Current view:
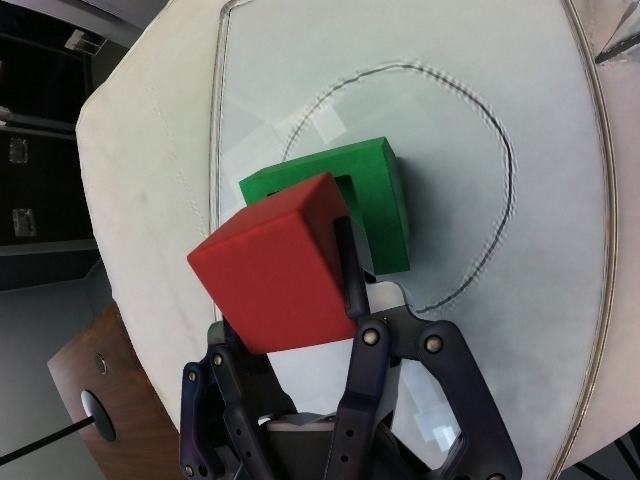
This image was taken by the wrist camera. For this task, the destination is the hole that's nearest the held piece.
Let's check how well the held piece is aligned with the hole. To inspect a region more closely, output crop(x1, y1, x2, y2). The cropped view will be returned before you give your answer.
crop(210, 50, 500, 340)
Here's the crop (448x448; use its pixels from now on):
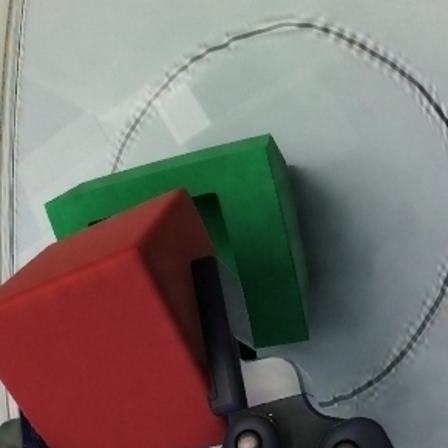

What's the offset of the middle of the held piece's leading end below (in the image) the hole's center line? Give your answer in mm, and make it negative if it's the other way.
-9

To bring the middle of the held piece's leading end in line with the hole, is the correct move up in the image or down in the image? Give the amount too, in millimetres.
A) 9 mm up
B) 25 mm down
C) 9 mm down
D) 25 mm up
C

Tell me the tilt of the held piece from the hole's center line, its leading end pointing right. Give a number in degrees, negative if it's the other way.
-1

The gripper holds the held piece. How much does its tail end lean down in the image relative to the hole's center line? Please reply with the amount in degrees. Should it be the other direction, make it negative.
1

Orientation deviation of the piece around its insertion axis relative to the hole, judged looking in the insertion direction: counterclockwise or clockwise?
counterclockwise

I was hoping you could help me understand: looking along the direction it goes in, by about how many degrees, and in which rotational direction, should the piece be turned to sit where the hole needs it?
9° clockwise
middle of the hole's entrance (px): (168, 272)
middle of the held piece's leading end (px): (148, 287)
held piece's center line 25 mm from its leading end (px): (124, 328)
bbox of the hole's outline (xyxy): [86, 191, 250, 340]
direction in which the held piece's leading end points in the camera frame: [0.21, -0.44, 0.87]
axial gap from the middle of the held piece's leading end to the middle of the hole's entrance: 32 mm
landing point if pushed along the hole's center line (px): (172, 251)
